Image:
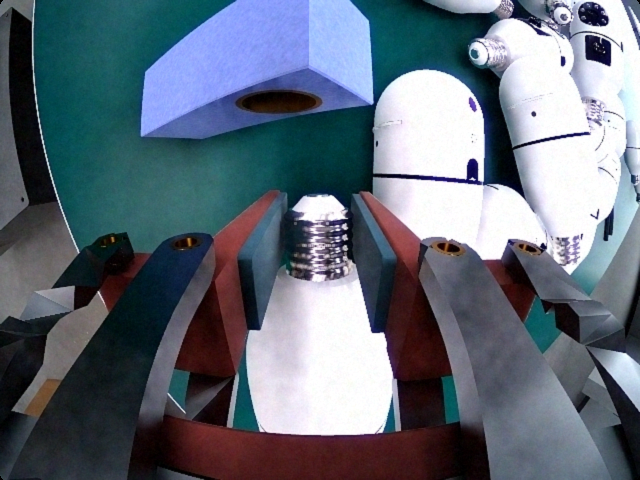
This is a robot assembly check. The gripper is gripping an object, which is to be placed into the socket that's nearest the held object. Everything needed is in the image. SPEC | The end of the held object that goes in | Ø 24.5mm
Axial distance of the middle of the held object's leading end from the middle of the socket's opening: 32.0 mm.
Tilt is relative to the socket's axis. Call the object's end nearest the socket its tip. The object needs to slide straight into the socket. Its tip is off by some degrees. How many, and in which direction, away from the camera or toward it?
2 degrees, toward the camera.
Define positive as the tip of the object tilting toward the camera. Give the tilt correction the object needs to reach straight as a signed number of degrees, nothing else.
-2
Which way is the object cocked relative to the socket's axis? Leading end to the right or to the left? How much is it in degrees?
0°
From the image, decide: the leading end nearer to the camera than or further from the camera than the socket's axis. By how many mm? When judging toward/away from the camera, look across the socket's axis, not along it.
Further, 2.5 mm
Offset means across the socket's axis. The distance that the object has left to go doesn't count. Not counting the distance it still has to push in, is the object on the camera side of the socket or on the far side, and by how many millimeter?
On the far side, 2.5 mm.
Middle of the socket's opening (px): (278, 103)
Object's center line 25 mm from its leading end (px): (319, 262)
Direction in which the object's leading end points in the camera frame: [-0.01, -0.97, -0.24]
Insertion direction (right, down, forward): [-0.01, -0.98, -0.21]
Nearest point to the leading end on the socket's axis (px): (279, 195)
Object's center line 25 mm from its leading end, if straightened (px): (318, 263)
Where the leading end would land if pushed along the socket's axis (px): (317, 104)
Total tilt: 2°
